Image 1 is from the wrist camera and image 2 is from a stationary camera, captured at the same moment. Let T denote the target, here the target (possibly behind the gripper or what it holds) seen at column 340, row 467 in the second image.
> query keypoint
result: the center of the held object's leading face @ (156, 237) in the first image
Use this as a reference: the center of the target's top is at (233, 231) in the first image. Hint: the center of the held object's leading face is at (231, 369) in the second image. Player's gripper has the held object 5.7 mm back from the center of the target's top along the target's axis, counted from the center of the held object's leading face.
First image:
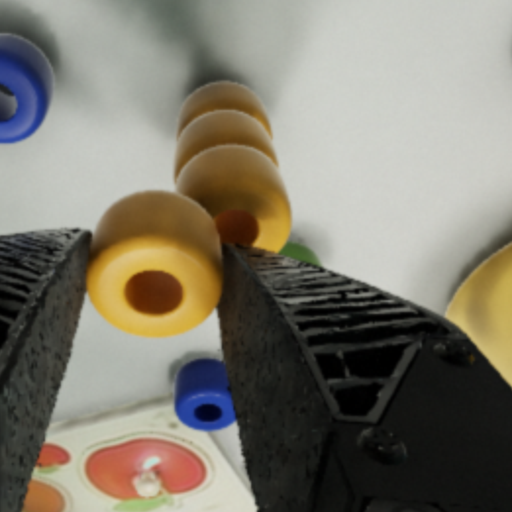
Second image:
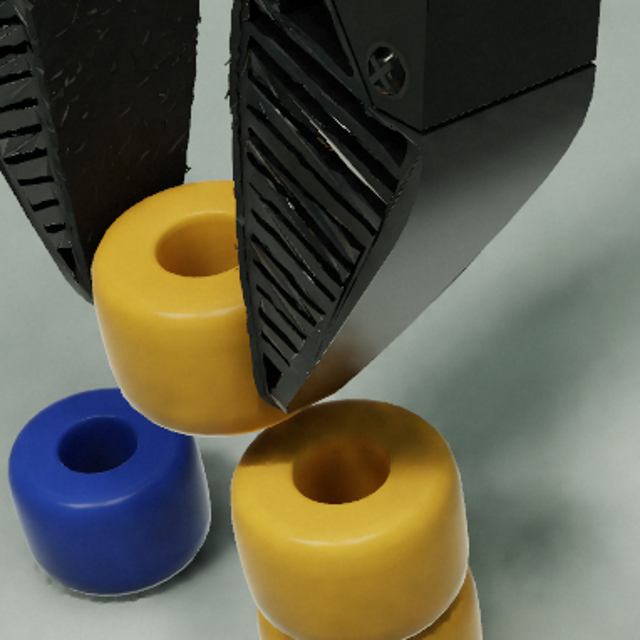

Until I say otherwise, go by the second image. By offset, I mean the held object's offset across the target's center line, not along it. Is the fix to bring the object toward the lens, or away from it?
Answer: Toward the lens, 14.6 mm.
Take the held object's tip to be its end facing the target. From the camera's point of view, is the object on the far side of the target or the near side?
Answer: The far side
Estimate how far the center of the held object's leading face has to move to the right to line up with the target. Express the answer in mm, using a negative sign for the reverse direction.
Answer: 10.6
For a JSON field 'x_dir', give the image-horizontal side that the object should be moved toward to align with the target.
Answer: right
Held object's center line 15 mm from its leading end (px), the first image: (154, 280)
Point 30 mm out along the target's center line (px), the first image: (246, 323)
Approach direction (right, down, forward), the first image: [0.04, -0.60, 0.80]
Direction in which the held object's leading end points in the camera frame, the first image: [0.05, -0.59, 0.81]
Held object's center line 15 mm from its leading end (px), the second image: (210, 271)
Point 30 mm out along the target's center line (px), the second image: (305, 271)
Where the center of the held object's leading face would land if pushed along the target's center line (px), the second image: (238, 403)
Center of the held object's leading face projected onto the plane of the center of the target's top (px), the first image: (156, 222)
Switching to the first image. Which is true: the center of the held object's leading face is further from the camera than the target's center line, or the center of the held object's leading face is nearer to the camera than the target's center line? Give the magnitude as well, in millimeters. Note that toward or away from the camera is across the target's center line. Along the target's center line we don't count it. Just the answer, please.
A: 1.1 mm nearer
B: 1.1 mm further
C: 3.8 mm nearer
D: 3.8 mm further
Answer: C
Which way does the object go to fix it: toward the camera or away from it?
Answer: Away from the camera, 3.8 mm.
